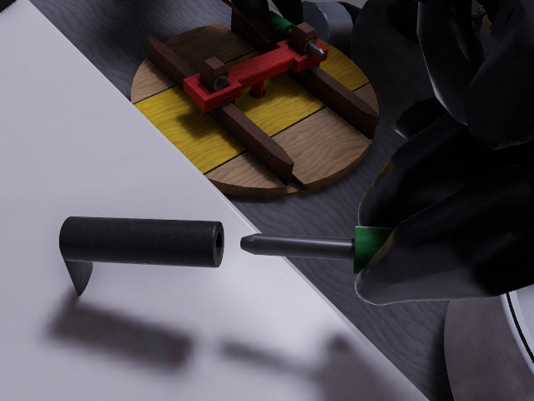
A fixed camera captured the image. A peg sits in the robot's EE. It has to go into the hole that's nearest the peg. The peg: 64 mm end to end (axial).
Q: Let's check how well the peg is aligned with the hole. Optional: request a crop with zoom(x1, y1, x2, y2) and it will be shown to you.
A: zoom(200, 190, 330, 320)
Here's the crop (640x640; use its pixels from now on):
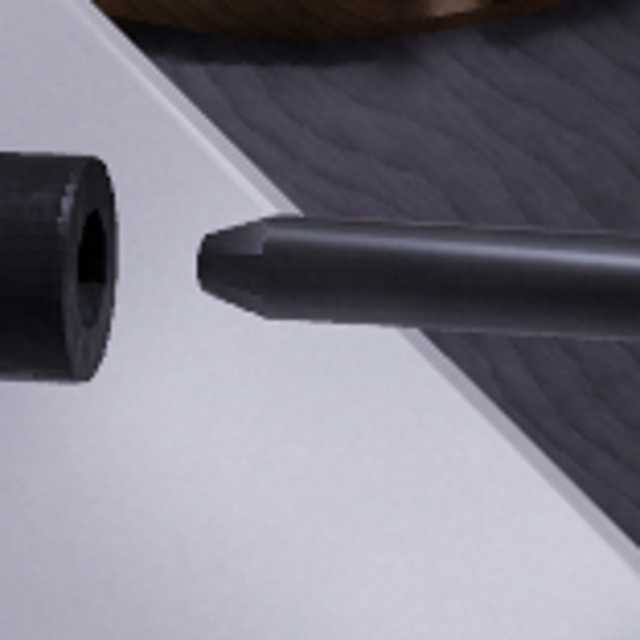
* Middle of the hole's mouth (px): (91, 269)
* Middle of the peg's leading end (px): (201, 262)
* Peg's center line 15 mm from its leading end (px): (413, 274)
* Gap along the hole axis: 0.65 cm
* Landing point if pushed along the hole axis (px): (111, 258)

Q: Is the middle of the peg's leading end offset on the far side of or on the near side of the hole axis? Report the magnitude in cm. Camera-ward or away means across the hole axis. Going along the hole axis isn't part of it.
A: 0.57 cm to the far side

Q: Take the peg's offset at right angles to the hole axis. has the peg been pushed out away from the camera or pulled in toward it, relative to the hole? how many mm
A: pushed out away from the camera, 5.7 mm
